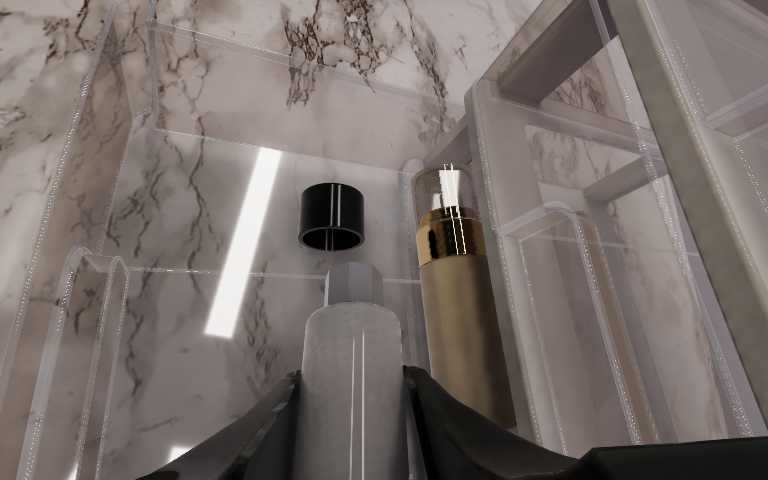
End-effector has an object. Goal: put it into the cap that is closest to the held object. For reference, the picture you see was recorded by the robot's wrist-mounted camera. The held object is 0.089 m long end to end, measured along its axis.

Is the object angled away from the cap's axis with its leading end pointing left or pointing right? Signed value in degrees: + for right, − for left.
+1

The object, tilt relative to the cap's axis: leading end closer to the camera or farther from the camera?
farther

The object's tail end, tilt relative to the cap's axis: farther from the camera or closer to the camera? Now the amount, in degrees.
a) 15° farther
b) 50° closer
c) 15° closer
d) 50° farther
c

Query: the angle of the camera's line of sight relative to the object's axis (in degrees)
58°

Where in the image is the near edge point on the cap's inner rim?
(331, 228)

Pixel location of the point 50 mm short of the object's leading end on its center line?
(352, 410)

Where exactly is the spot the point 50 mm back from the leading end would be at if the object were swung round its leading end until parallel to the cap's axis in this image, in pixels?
(354, 414)

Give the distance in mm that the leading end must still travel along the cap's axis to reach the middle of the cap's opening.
17.5 mm

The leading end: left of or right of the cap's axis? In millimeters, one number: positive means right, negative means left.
+9.1

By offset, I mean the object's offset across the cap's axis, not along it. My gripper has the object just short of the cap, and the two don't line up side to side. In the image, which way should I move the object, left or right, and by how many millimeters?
Left, 9.1 mm

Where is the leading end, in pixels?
(354, 277)

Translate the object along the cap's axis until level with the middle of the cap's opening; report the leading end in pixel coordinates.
(353, 236)

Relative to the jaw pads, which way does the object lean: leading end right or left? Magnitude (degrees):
right, 2°

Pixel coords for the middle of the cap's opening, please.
(331, 240)

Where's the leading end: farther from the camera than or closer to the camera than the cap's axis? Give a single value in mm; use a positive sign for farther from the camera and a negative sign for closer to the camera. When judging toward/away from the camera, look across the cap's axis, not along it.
-4.3

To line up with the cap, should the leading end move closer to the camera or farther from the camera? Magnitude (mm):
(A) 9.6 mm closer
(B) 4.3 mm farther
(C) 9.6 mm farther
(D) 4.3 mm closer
B

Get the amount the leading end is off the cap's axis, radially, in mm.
10.1 mm
